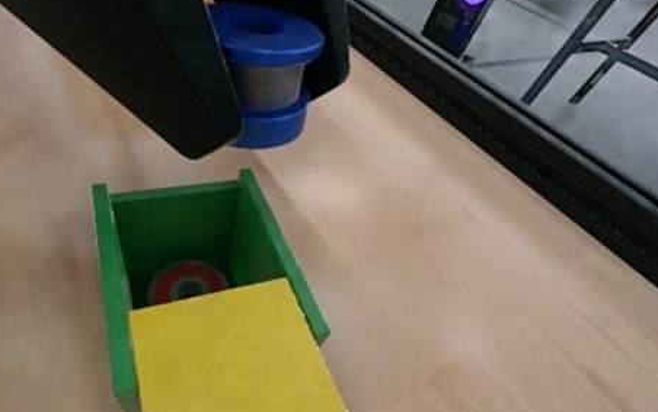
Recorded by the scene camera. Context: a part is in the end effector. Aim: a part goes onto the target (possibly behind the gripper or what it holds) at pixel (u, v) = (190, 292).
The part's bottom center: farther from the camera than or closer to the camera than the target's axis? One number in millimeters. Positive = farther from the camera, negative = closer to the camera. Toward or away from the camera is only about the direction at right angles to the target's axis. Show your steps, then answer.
Bottom at (245, 117), target at (190, 292)
Gap along the axis ≈ 39.1 mm
Pushed straight on, it lands at (225, 254)
Its miss has a component of 40.3 px farther from the camera
Scale that way ≈ 3.44 px/mm
Offset = 40.3 / 3.44 = 11.7 mm
=> 11.7
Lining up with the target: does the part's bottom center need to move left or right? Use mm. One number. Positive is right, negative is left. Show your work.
Bottom at (245, 117), target at (190, 292)
Gap along the axis ≈ 39.1 mm
Pushed straight on, it lands at (225, 254)
Its miss has a component of 31.4 px right
Scale that way ≈ 4.16 px/mm
Offset = 31.4 / 4.16 = 7.5 mm
=> -7.5
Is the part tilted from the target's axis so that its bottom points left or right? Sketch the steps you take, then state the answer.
Bottom at (245, 117)
10 mm back along its center line: (251, 54)
If it were straight, that would be at (254, 57)
The difference has a component of 2.7 px left
At about 6.77 px/mm, that's 2.7 / 6.77 = 0.4 mm
Its rear end leans asin(0.4 / 10) = 2° that way, so its bottom points right
=> right
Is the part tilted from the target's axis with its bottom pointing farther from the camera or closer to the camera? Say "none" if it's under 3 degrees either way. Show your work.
If it were straight, the part would be seen about 58° from end-on
It's seen about 63° from end-on
Its rear end leans 63 - 58 = 5° farther from the camera, so its bottom points closer to the camera
=> closer
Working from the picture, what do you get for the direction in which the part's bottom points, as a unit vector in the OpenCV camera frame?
[-0.12, 0.68, 0.73]
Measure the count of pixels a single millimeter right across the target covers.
4.4
